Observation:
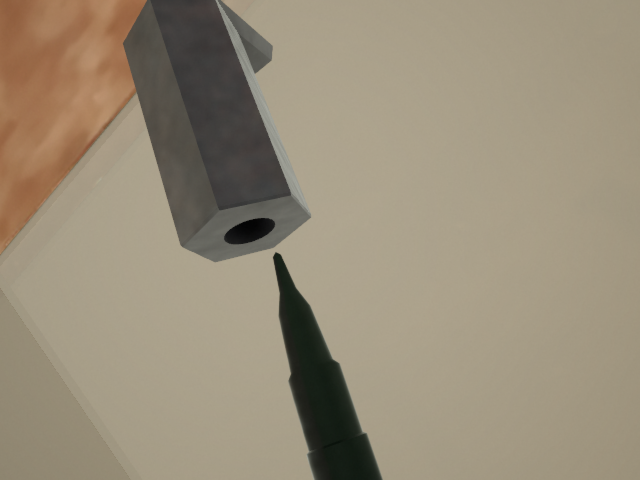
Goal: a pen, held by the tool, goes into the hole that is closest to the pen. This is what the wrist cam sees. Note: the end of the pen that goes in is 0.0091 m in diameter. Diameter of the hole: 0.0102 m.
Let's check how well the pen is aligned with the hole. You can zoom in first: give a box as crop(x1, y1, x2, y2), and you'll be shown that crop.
crop(120, 190, 400, 470)
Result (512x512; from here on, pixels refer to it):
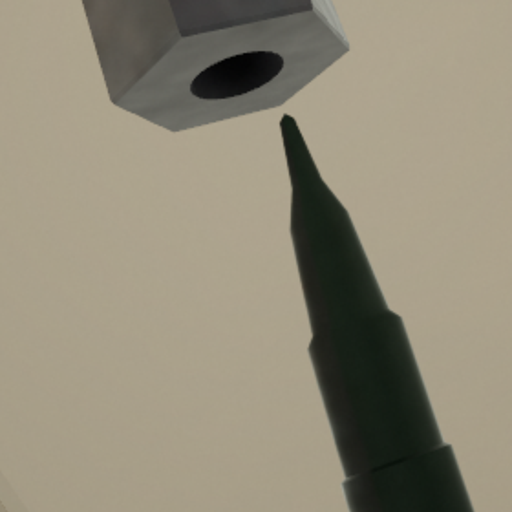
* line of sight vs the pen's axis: 68°

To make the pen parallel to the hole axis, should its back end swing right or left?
right

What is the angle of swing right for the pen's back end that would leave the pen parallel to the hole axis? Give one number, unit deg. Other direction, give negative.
+2
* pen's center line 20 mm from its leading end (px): [344, 302]
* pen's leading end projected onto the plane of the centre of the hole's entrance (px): [264, 56]

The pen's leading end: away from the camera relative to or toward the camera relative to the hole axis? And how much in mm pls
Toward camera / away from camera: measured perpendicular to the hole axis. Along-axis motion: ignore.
2 mm toward

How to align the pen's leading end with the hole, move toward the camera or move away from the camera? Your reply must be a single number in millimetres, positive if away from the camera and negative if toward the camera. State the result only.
+2
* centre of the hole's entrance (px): [237, 76]
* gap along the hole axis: 7 mm

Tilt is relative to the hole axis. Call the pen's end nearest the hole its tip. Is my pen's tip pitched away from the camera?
Yes.
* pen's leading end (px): [284, 112]
